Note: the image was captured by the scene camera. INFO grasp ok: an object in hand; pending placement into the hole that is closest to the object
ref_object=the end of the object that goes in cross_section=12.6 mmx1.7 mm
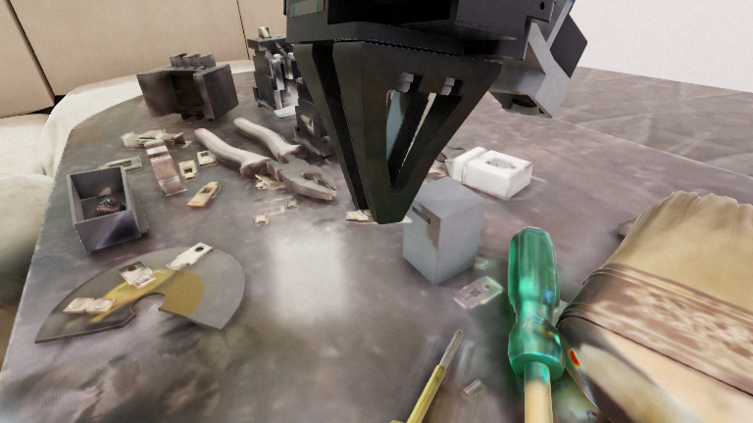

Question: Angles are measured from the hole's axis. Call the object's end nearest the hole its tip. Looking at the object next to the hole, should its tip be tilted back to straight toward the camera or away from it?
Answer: Its tip should be tilted back toward the camera.
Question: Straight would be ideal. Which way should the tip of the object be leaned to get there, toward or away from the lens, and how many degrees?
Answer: Toward the lens, 13°
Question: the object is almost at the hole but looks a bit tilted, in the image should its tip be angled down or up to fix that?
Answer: its tip should be angled up.
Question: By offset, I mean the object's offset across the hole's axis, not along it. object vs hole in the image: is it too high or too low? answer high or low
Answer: high
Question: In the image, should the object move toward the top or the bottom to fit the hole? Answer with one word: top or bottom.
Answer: bottom
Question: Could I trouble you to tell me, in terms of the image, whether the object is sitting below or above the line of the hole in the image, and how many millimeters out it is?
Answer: Above, 2.0 mm
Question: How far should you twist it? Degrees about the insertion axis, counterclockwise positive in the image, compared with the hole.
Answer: -7
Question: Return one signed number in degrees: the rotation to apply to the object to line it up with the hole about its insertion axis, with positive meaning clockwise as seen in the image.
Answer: 7
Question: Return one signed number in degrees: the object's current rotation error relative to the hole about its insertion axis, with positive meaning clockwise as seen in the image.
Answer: -7
